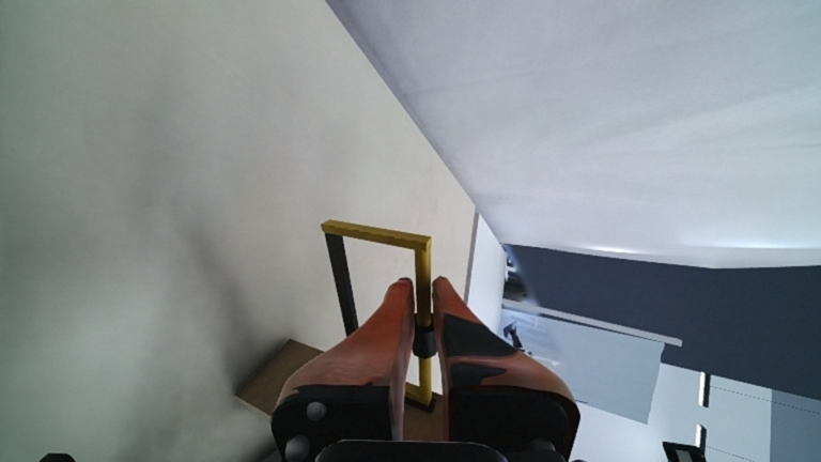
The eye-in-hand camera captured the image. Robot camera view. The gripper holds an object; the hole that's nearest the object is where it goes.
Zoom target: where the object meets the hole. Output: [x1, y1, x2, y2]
[250, 202, 510, 462]
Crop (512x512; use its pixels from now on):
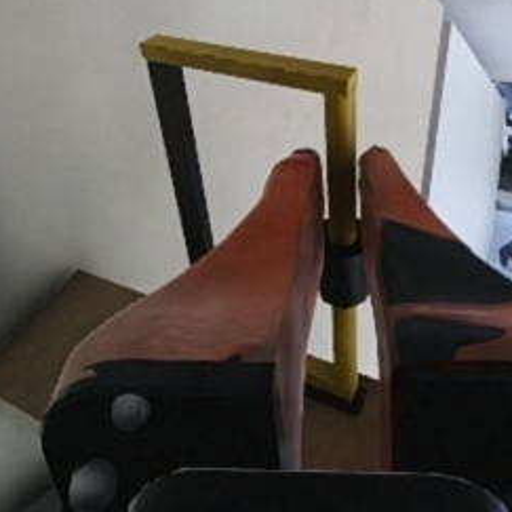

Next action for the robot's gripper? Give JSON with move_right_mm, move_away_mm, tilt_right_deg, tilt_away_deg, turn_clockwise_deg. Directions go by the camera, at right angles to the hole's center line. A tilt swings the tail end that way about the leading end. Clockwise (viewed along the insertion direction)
{"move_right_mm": 0.3, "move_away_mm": -2.5, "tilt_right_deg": -5, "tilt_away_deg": 1, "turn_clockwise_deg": 0}

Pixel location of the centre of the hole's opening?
x=279, y=369

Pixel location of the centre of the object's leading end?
x=275, y=358

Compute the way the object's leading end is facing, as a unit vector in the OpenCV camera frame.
[0.04, 0.89, 0.45]

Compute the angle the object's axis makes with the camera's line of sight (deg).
33°

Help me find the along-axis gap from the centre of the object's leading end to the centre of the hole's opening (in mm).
2.5 mm

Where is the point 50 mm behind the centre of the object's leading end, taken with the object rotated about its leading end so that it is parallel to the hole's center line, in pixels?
x=246, y=248

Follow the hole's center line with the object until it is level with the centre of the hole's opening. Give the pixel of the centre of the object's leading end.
x=276, y=362
